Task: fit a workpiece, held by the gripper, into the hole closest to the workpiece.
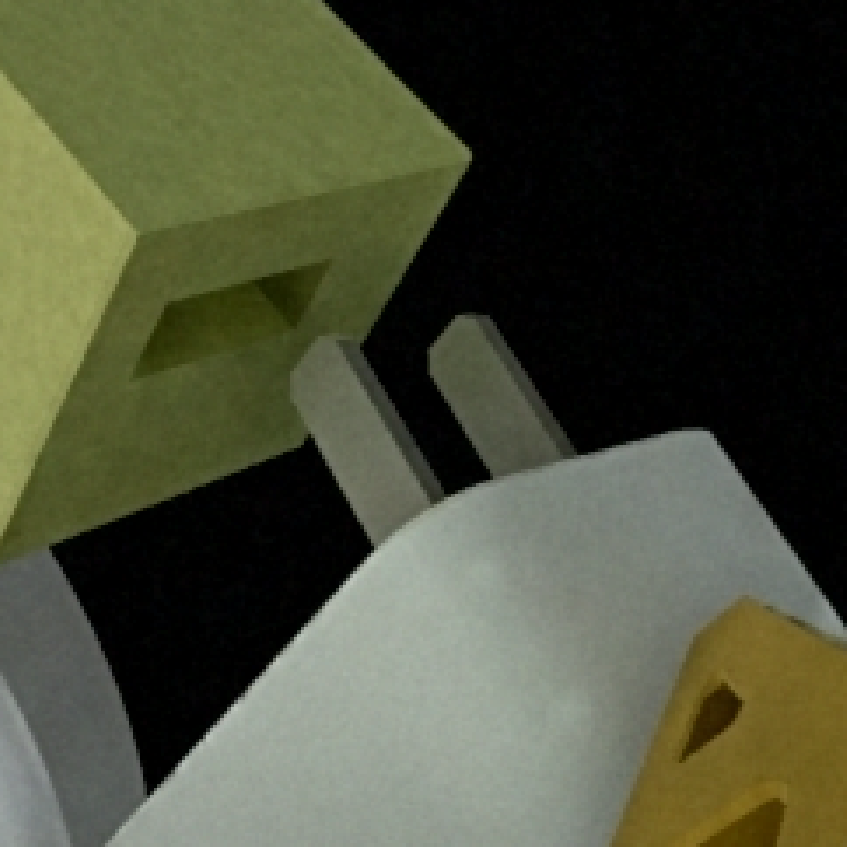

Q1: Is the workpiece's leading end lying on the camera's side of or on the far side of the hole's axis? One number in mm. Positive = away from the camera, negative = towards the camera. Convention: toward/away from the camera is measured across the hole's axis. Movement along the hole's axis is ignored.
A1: 4

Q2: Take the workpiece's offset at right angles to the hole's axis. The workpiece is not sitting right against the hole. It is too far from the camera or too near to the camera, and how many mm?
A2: Too far from the camera, by 4 mm.

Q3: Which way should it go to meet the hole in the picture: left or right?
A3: Left

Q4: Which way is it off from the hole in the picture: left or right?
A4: Right

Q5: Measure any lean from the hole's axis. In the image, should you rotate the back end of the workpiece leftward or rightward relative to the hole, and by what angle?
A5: Rightward, 10°

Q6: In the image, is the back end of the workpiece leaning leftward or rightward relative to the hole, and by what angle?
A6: Leftward, 10°

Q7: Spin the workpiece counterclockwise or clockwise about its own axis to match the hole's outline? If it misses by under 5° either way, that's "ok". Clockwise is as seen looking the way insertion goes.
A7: ok

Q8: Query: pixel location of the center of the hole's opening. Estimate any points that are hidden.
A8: (235, 317)

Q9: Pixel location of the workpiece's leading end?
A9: (385, 341)

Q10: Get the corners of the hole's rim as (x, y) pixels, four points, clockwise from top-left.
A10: (166, 303), (335, 257), (294, 329), (128, 381)

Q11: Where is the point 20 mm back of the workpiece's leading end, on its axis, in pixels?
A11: (536, 593)

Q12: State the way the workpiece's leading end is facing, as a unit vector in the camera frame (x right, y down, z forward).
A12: [-0.49, -0.76, 0.42]

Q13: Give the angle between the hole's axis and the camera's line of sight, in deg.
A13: 65

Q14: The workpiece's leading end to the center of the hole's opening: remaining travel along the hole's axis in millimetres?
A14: 7 mm

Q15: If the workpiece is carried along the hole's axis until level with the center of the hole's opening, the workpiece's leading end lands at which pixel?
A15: (323, 272)
